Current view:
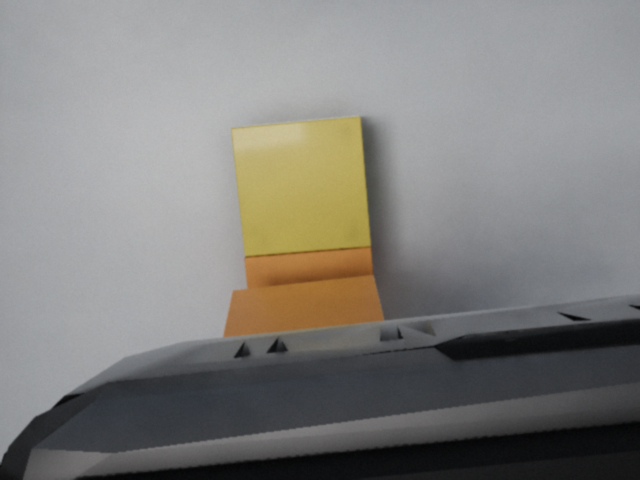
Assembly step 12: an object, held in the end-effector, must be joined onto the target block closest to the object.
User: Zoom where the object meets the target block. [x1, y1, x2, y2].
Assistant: [240, 130, 560, 450]
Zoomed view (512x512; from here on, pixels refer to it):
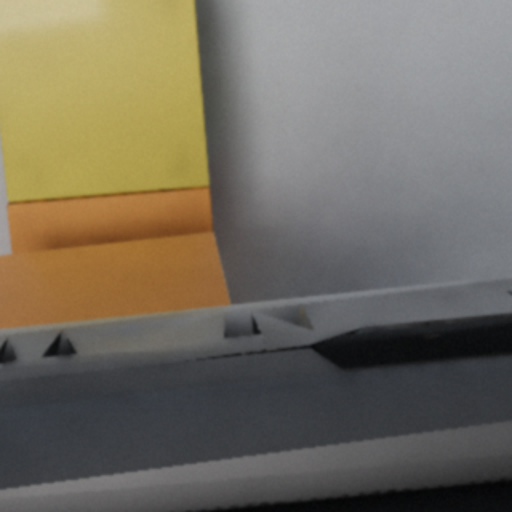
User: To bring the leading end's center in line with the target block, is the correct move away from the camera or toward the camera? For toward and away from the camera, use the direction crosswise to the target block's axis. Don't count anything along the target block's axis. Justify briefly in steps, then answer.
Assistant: Leading end at (113, 344), target block at (117, 295)
Gap along the axis ≈ 21.9 mm
Pushed straight on, it lands at (119, 310)
Its miss has a component of 14.7 px away from the camera
Scale that way ≈ 4.86 px/mm
Offset = 14.7 / 4.86 = 3.0 mm
Final answer: Toward
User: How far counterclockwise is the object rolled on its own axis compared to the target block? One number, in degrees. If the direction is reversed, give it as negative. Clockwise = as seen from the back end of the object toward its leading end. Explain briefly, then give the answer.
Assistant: Across its leading end, its midline runs from (4, 356) to (223, 332)
Matched to the target block, that would run from (3, 355) to (223, 334)
So it's rolled about 1° counterclockwise
Final answer: 1
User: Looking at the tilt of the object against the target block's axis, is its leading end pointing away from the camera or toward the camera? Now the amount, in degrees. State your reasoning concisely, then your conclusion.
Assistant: If it were straight, the object would be seen about 18° from end-on
It's seen about 27° from end-on
Its back end leans 27 - 18 = 9° away from the camera, so its leading end points toward the camera
Final answer: Toward, 9 degrees
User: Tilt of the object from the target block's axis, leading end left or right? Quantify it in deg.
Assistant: Left, 5 degrees
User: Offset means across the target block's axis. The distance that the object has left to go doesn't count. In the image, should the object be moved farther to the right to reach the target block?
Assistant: No
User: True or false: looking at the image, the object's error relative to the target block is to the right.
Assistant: True
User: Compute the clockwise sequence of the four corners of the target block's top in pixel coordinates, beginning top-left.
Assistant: (5, 203), (210, 186), (226, 385), (26, 400)
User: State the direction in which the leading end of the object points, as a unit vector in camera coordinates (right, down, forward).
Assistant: [-0.02, -0.33, 0.94]
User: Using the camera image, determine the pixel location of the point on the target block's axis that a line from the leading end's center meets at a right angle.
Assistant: (111, 328)
